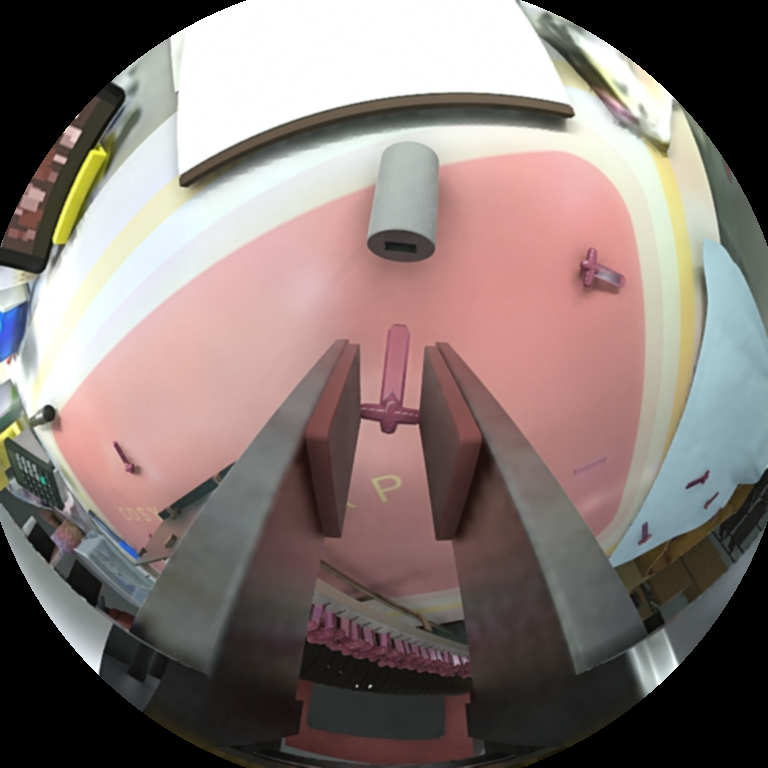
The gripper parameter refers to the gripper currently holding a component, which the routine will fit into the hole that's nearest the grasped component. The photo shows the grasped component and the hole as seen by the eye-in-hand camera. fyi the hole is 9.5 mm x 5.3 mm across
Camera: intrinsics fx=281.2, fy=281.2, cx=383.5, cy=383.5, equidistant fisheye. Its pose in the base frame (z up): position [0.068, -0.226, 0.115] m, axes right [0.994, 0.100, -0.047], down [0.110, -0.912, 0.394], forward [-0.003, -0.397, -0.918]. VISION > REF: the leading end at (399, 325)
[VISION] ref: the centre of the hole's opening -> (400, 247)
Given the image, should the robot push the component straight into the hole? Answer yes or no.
No. Move the component 2 mm left and 4 mm to the near side. Then slide it straight in.
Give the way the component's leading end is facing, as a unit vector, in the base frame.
[0.00, 0.91, -0.41]
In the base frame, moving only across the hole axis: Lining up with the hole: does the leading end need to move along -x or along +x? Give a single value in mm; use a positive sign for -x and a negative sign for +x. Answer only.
2
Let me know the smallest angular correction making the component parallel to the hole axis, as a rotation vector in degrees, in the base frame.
[-1, 0, 0]
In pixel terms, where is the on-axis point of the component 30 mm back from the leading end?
(388, 429)
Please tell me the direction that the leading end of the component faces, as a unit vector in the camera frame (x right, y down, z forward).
[0.11, -0.99, 0.01]
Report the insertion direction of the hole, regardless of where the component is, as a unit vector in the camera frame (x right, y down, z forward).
[0.11, -0.99, 0.02]
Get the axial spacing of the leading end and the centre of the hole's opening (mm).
23 mm
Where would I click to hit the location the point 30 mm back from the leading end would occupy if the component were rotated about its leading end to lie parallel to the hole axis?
(388, 430)
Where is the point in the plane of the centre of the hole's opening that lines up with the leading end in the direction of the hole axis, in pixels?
(407, 254)
